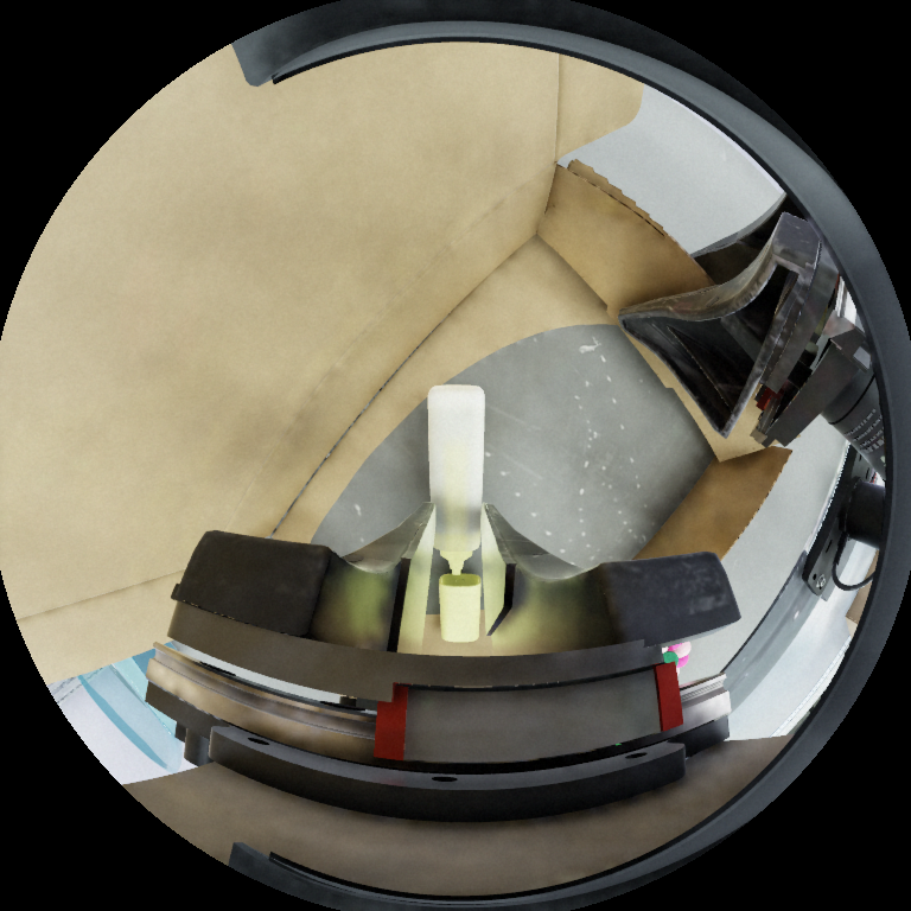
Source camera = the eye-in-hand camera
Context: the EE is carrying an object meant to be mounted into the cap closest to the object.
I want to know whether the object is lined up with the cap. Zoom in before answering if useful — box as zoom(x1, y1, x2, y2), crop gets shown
zoom(400, 530, 520, 650)
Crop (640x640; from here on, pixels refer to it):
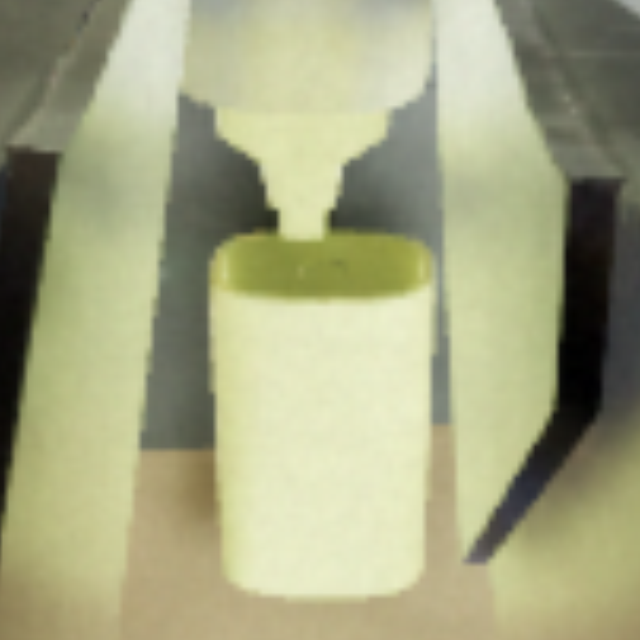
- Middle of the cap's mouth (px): [322, 265]
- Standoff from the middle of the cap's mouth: 7.1 mm
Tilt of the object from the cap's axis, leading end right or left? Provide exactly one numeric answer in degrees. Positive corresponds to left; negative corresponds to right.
0
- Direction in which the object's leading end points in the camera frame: [0.00, 0.92, 0.40]
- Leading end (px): [301, 234]
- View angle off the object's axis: 46°
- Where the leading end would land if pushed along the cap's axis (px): [302, 293]
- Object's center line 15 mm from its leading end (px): [302, 124]
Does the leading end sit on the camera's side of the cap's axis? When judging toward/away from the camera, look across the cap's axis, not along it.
Yes
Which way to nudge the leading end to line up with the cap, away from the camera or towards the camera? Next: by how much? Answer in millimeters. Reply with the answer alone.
5.9 mm away
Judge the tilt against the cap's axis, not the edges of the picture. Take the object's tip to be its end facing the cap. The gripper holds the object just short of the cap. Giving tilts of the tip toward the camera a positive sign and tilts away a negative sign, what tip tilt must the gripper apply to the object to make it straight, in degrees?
+16°
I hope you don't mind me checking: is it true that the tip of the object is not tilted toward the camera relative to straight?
Yes
